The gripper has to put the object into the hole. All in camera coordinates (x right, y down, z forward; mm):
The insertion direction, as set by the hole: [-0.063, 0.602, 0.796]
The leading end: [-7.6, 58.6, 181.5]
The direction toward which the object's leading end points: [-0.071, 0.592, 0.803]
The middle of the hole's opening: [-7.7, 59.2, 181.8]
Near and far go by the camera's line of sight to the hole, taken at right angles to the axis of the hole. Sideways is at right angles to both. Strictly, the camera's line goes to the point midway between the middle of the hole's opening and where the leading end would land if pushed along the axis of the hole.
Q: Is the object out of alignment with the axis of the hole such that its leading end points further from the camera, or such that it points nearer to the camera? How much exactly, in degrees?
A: 1 degree further

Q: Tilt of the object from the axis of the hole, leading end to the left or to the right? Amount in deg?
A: 0 degrees

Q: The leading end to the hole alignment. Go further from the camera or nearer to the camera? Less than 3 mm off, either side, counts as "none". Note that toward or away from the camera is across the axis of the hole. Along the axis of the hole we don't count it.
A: none
